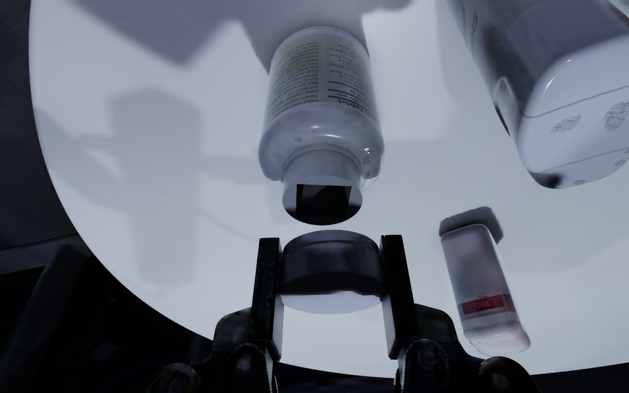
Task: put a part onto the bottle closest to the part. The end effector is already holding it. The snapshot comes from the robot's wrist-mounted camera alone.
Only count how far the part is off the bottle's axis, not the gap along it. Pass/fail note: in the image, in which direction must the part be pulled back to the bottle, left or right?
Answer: Left
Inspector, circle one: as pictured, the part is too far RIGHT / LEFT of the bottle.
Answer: Right
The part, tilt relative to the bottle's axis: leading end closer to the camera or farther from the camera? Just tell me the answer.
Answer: Closer
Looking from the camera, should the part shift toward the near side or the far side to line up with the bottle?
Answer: Near side
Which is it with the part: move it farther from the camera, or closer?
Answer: Move it closer to the camera, 6.8 mm.
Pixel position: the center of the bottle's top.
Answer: (322, 202)
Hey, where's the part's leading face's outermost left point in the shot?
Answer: (282, 255)
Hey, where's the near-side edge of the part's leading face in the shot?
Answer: (330, 229)
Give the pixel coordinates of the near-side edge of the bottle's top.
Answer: (321, 174)
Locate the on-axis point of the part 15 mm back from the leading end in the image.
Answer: (332, 292)
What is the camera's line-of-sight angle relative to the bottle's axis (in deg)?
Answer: 51°
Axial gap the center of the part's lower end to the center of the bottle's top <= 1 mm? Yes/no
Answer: No
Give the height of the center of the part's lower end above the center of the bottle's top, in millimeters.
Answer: 20.1 mm
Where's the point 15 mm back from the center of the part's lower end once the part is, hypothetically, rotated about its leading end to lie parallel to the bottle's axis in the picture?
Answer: (331, 291)
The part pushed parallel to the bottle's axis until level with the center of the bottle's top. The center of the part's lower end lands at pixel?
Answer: (329, 212)
